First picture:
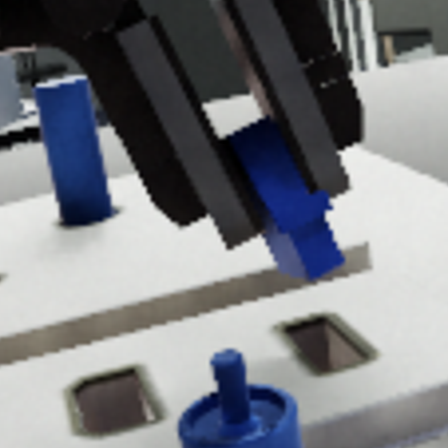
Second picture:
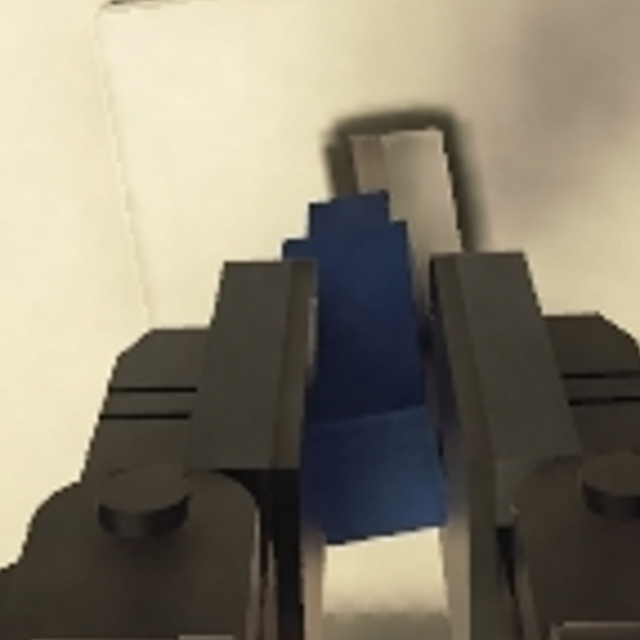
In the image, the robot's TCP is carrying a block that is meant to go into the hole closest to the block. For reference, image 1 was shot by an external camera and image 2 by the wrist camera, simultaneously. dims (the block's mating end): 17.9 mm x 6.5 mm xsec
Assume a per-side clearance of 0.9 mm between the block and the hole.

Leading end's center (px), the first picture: (312, 268)
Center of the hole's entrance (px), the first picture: (322, 341)
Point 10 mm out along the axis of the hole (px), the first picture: (315, 287)
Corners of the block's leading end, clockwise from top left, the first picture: (281, 273), (312, 257), (346, 262), (311, 281)
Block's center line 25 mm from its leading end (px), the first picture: (246, 130)
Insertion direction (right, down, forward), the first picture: [0.15, 0.92, 0.35]
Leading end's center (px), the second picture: (372, 295)
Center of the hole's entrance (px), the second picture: (412, 248)
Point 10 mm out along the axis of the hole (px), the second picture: (383, 280)
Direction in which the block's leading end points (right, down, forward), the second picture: [0.00, -0.35, 0.94]
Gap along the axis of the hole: 13.3 mm
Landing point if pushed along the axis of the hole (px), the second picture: (412, 252)
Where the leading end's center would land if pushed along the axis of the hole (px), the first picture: (322, 341)

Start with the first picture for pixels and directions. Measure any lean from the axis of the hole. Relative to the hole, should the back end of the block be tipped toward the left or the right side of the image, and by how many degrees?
Toward the right side, 17 degrees

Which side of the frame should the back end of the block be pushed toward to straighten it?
Right

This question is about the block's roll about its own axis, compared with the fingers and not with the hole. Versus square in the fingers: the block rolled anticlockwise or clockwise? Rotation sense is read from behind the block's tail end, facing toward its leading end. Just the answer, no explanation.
Anticlockwise

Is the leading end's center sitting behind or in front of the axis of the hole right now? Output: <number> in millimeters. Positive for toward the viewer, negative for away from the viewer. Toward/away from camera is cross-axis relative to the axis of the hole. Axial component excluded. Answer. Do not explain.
-0.3

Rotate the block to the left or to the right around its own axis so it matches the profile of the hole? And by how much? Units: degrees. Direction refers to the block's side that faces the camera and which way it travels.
Left, 2°

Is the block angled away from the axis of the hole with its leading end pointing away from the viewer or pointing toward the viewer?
Toward

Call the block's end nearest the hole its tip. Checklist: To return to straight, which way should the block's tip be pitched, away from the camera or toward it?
The tip should be pitched 9° away from the camera.
